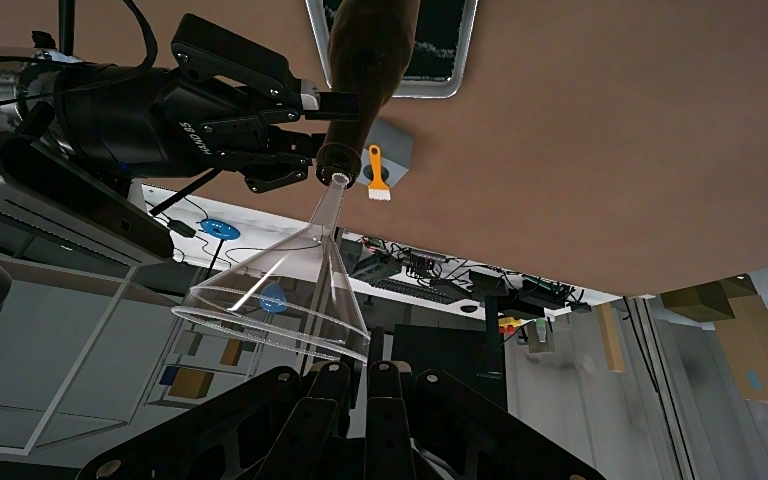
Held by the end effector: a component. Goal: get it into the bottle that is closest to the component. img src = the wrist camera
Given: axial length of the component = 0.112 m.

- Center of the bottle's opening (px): (335, 177)
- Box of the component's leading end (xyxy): [332, 172, 349, 184]
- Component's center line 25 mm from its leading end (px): (329, 207)
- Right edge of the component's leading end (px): (349, 181)
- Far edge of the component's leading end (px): (339, 183)
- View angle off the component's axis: 53.2°
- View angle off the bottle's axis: 53.4°
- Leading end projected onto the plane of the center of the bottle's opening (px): (341, 176)

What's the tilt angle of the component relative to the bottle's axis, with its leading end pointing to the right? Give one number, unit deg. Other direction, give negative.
5.0

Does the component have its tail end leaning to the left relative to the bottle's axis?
Yes

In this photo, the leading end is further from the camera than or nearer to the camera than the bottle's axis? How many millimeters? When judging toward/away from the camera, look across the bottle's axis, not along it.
4 mm nearer

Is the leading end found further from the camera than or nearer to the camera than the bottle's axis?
Nearer
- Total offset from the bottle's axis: 5 mm
